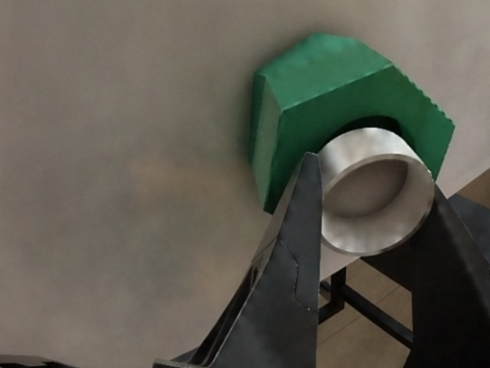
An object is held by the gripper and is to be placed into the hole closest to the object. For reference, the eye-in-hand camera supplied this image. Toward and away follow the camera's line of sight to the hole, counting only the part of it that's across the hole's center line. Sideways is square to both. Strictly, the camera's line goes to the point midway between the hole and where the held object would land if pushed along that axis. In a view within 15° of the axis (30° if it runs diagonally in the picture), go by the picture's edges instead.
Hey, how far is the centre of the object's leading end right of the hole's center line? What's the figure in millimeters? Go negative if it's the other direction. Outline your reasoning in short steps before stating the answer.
Leading end at [359, 175], hole at [364, 168]
Gap along the axis ≈ 3.9 mm
Pushed straight in, it lands at [355, 169]
Its miss has a component of 8.5 px left
Scale that way ≈ 2.86 px/mm
Offset = 8.5 / 2.86 = 3.0 mm
Final answer: -3.0

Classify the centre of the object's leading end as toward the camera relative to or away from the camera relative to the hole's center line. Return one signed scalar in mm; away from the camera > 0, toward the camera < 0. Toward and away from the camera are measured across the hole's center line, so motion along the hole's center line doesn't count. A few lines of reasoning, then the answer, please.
Leading end at [359, 175], hole at [364, 168]
Gap along the axis ≈ 3.9 mm
Pushed straight in, it lands at [355, 169]
Its miss has a component of 4.3 px toward the camera
Scale that way ≈ 2.24 px/mm
Offset = 4.3 / 2.24 = 1.9 mm
Final answer: -1.9

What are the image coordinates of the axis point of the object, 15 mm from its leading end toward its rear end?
[371, 201]

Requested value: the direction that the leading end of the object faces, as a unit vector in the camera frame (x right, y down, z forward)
[-0.16, -0.43, 0.89]

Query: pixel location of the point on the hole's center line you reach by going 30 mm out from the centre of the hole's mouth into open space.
[400, 219]
